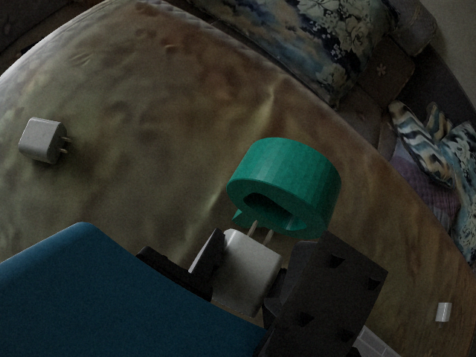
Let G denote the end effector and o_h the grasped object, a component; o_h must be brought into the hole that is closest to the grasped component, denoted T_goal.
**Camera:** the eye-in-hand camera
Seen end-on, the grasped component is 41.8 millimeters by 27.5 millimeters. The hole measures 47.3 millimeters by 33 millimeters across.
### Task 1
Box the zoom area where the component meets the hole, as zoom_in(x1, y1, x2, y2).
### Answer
zoom_in(170, 130, 360, 320)
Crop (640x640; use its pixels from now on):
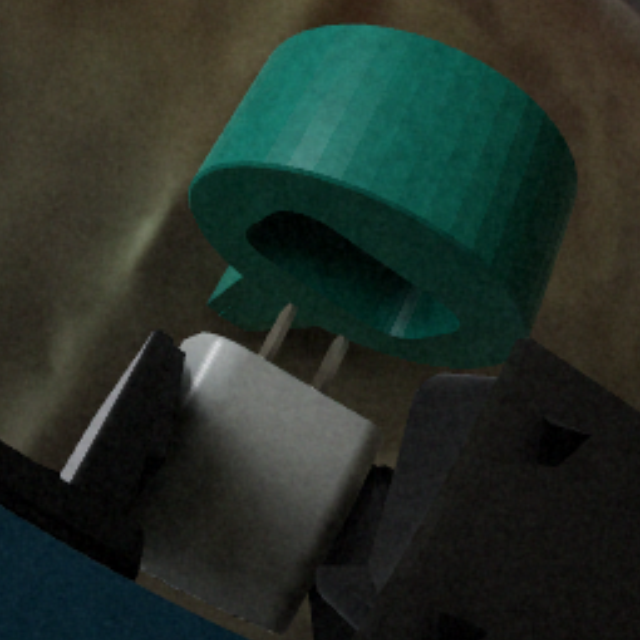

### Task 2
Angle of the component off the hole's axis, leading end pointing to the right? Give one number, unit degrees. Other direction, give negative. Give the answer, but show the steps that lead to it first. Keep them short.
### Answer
Leading end at (318, 320)
50 mm back along its center line: (199, 544)
If it were straight, that would be at (199, 543)
The difference has a component of 0.5 px to the right
At about 5.36 px/mm, that's 0.5 / 5.36 = 0.1 mm
Its back end leans asin(0.1 / 50) = 0° that way
Answer: 0

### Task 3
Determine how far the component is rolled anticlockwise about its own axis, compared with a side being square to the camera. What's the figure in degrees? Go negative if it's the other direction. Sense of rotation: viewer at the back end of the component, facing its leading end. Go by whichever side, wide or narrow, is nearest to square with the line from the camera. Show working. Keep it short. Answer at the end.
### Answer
Across its leading end, its midline runs from (289, 303) to (346, 338)
Square to the camera, that would run from (287, 305) to (349, 336)
So it's rolled about 17° clockwise
Answer: -17

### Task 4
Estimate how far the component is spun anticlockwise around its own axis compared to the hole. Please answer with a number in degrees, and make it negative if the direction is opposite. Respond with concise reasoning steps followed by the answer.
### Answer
Across its leading end, its midline runs from (289, 303) to (346, 338)
Matched to the hole, that would run from (290, 302) to (345, 338)
So it's rolled about 2° anticlockwise
Answer: 2

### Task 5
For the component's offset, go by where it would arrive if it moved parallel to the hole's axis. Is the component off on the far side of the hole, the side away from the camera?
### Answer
No

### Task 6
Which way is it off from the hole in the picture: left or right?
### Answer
Left
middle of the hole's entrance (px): (350, 281)
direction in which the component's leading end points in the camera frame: [0.47, -0.78, 0.42]
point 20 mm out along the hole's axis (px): (309, 362)
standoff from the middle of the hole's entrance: 12.7 mm
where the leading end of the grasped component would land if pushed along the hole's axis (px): (344, 268)
